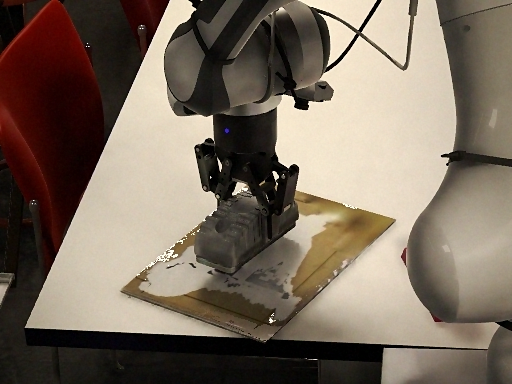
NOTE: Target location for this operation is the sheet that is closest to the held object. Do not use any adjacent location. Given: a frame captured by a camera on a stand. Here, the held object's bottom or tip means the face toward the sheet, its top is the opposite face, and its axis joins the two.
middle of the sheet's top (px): (260, 253)
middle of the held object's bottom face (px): (246, 243)
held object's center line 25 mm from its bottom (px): (246, 225)
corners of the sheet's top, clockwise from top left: (117, 290), (255, 176), (396, 219), (266, 343)
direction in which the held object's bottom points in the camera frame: [0.02, 0.88, 0.48]
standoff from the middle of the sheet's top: 19.5 mm
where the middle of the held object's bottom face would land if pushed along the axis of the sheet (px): (247, 256)
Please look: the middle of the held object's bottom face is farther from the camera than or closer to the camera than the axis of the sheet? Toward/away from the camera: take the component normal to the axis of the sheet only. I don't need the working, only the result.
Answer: closer
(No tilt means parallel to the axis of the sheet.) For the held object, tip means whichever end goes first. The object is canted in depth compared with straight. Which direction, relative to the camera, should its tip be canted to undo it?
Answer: Away from the camera
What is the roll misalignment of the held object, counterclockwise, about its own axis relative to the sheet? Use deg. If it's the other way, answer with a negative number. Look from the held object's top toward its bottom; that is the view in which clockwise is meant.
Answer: -1
